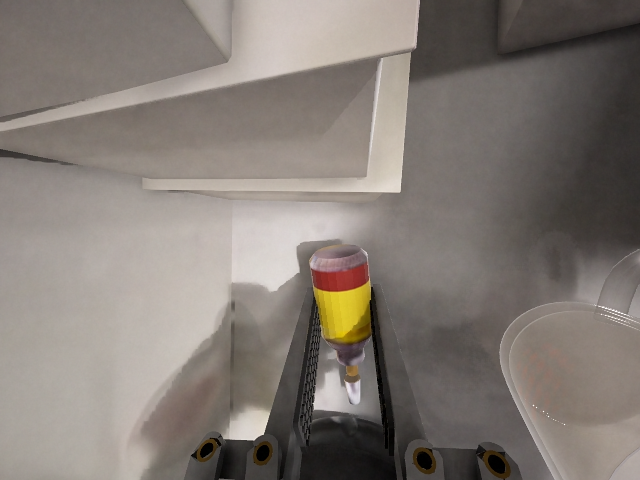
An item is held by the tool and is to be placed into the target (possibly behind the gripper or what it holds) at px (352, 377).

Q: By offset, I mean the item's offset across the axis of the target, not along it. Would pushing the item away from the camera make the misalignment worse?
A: No

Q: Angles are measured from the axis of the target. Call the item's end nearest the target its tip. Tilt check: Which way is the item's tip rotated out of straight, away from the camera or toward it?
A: The tip is rotated 7° away from the camera.

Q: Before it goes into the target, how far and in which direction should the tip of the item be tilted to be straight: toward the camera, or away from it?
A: 7° toward the camera

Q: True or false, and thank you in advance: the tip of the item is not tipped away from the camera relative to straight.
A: False
